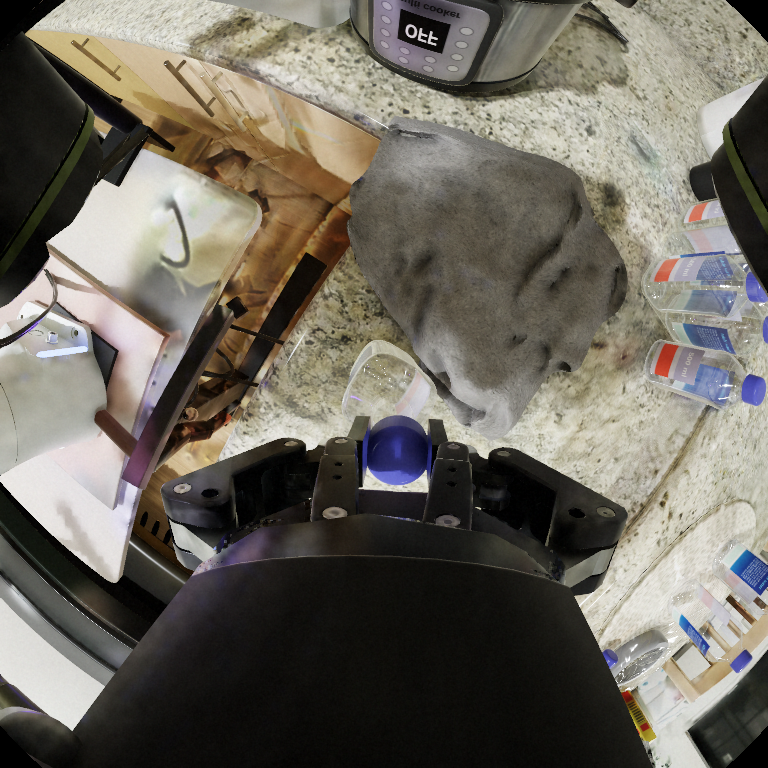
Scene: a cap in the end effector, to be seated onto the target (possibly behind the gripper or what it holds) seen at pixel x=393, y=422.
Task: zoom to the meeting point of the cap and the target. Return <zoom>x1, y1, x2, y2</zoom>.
<zoom>350, 380, 450, 480</zoom>
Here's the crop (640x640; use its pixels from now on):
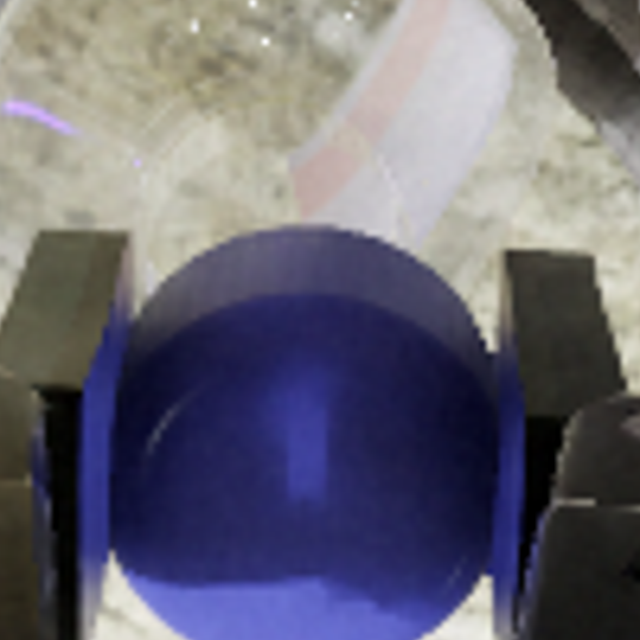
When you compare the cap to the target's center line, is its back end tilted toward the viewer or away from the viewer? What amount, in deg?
toward, 1.2°
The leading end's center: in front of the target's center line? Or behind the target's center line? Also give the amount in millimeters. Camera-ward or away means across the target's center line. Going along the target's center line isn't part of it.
behind, 2 mm
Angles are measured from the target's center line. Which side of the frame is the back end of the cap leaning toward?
Left
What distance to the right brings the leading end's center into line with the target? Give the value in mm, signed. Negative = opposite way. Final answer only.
0
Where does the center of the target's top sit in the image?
x=281, y=270
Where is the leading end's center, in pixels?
x=304, y=409
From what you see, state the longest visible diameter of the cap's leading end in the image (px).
389 px
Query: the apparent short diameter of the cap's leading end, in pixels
358 px
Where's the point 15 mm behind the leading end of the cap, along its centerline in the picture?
x=303, y=483
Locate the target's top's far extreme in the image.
x=306, y=397
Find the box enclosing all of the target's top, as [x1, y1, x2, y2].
[144, 138, 416, 397]
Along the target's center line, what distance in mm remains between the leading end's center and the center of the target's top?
30 mm
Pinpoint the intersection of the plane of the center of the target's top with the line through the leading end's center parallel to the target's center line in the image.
x=281, y=288
